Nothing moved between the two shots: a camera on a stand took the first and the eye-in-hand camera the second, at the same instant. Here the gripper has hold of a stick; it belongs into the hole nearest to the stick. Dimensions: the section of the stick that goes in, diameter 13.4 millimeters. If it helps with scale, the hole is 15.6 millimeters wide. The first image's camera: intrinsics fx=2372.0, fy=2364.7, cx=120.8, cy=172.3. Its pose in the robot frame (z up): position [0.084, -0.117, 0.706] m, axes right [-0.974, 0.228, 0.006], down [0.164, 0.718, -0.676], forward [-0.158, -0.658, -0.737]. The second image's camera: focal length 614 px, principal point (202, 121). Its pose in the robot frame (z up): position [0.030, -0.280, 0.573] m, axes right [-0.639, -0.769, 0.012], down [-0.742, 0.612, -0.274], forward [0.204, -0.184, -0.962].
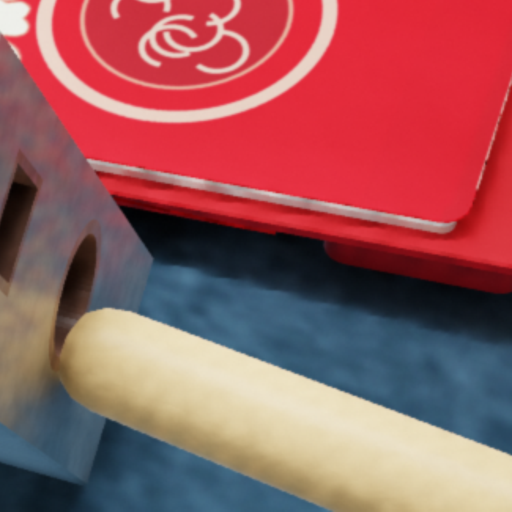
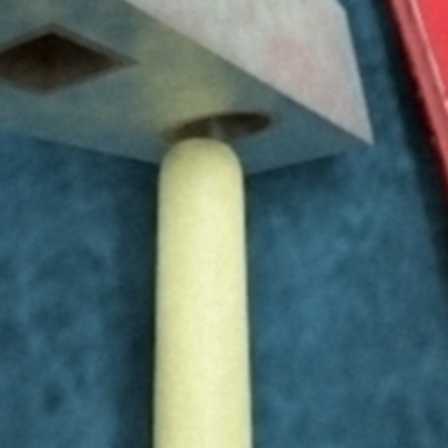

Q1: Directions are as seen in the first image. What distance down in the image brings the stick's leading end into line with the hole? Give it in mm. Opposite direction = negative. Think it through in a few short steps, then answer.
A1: Leading end at (67, 344), hole at (75, 295)
Gap along the axis ≈ 0.1 mm
Pushed straight in, it lands at (67, 344)
Its miss has a component of 49.4 px down in the image
Scale that way ≈ 8.14 px/mm
Offset = 49.4 / 8.14 = 6.1 mm
So: -6.1
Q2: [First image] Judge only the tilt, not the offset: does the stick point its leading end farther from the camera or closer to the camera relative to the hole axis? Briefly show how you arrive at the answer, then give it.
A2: If it were straight, the stick would be seen about 77° from end-on
It's seen about 74° from end-on
Its back end leans 77 - 74 = 3° closer to the camera, so its leading end points farther from the camera
So: farther
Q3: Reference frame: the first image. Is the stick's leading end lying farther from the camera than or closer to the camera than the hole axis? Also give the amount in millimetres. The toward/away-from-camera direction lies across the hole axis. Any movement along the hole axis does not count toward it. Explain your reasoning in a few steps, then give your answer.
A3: The first image: leading end at (67, 344), hole at (75, 295)
The second image: leading end at (200, 140), hole at (222, 128)
Let g be the gap along the axis, d the offset away from the first image's camera, and s the offset downward in the first image
s ≈ 6.1 mm
In the first image it looks 0.6 mm out along the axis: 0.98 g + 0.22 d = 0.6
In the second image it looks -3.8 mm across the axis (right is positive): 0.54 d - 0.84 s = -3.8
Solving: g = 0.1 mm, d = 2.5 mm
So: farther, 2.5 mm
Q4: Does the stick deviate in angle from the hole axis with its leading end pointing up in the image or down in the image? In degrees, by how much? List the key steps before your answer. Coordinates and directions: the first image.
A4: Leading end at (67, 344)
30 mm back along its center line: (291, 432)
If it were straight, that would be at (302, 407)
The difference has a component of 26.8 px down in the image
At about 8.33 px/mm, that's 26.8 / 8.33 = 3.2 mm
Its back end leans asin(3.2 / 30) = 6° that way, so its leading end points up in the image
So: up, 6°
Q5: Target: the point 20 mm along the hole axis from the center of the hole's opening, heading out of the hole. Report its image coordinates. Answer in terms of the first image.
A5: (232, 336)
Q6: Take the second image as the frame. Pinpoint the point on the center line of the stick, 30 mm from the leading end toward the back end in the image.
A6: (202, 334)
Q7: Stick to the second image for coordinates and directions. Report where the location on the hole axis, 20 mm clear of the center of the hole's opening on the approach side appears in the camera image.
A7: (242, 259)
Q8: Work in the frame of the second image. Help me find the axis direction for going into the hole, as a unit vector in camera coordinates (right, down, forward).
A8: [-0.14, -0.95, 0.27]
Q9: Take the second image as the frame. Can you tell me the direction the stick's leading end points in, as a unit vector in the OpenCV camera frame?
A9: [-0.01, -0.96, 0.27]
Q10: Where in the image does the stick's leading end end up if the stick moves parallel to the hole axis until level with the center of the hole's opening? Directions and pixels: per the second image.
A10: (200, 140)
